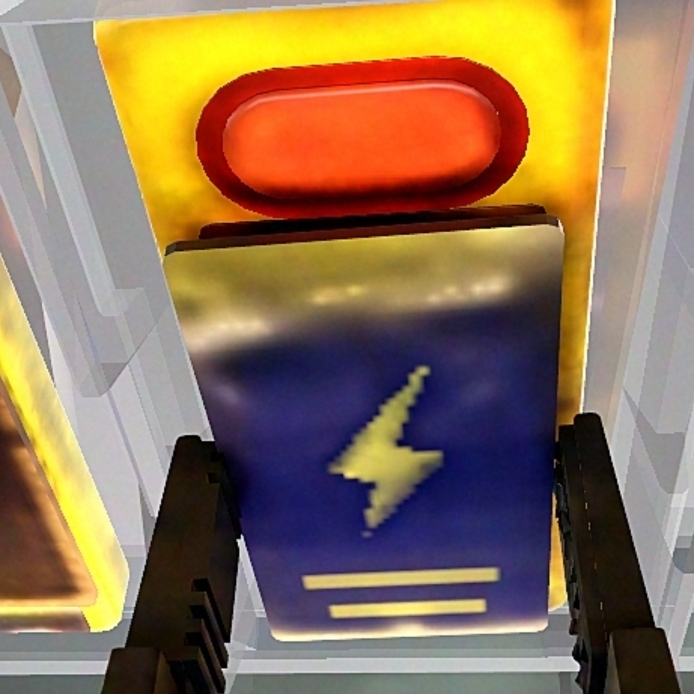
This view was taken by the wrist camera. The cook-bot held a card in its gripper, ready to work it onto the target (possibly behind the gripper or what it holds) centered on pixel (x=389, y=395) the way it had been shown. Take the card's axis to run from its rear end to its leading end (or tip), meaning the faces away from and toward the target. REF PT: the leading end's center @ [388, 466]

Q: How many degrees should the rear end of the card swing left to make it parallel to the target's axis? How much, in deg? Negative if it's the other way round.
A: 1
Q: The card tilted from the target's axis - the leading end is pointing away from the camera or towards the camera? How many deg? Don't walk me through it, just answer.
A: 1° away
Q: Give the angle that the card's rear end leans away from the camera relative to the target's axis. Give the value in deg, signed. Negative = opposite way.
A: -1
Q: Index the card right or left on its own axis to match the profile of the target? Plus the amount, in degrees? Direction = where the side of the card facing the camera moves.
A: 0°
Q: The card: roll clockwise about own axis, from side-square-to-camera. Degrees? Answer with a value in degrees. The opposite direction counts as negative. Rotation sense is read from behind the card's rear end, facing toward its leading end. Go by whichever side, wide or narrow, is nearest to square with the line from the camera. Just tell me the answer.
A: -5
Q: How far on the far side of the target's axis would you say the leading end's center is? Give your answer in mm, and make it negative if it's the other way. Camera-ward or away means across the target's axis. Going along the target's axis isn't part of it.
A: 5
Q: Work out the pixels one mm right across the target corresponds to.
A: 6.7
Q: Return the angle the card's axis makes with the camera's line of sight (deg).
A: 50
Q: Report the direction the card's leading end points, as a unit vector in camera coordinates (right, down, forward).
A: [0.02, -0.75, 0.67]
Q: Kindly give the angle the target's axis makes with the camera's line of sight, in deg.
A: 48
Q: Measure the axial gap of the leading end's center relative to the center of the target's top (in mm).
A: 10
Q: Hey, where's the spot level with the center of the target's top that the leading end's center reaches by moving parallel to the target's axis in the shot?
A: [389, 415]
